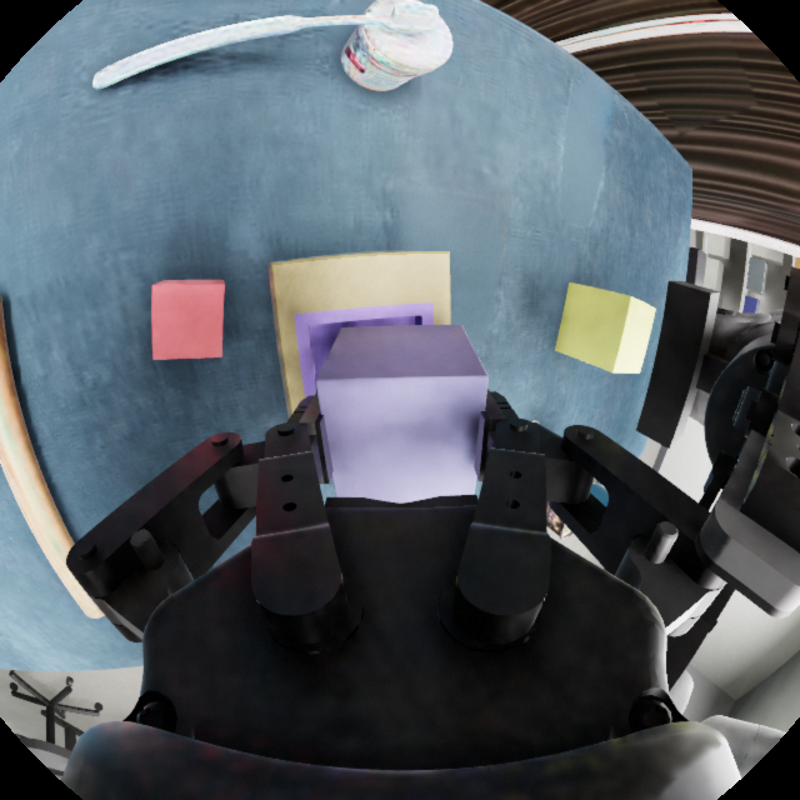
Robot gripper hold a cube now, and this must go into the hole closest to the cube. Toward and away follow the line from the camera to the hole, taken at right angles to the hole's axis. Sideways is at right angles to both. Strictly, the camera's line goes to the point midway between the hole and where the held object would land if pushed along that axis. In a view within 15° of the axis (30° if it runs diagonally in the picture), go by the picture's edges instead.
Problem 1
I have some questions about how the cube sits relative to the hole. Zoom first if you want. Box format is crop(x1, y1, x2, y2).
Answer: crop(200, 180, 520, 500)
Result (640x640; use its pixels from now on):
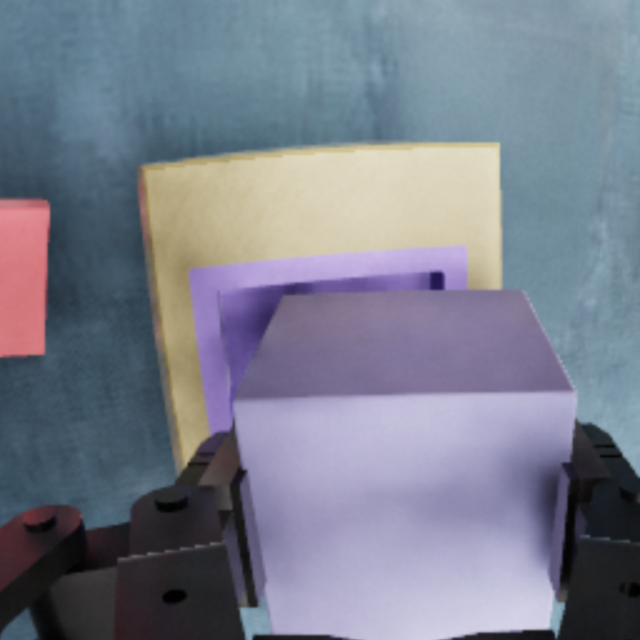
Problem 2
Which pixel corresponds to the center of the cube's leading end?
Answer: (406, 398)
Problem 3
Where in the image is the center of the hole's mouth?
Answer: (339, 388)
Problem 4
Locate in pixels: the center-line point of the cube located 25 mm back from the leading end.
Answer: (406, 457)
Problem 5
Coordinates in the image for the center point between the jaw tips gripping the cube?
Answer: (405, 458)
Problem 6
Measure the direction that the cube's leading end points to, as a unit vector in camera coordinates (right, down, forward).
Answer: [0.00, -0.49, 0.87]
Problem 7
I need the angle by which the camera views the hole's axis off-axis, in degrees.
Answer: 19
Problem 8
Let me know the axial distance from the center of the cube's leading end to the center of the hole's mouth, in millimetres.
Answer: 10.0
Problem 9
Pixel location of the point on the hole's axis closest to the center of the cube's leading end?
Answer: (344, 402)
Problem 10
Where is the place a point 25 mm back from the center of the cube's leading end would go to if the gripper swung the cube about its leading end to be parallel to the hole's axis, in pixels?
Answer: (433, 442)
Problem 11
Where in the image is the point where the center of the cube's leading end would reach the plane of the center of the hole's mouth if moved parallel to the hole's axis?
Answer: (397, 384)
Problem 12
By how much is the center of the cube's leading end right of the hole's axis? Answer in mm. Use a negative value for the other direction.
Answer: 12.3
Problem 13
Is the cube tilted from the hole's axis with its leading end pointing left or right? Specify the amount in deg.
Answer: 13° right
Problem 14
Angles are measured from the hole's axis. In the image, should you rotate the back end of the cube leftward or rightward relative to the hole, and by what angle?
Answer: Rightward, 13°
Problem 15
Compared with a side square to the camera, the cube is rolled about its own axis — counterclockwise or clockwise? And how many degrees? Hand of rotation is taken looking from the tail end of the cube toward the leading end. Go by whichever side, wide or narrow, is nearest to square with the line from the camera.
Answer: 1° counterclockwise
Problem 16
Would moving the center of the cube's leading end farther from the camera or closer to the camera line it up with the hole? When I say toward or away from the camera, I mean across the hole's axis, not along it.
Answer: Closer
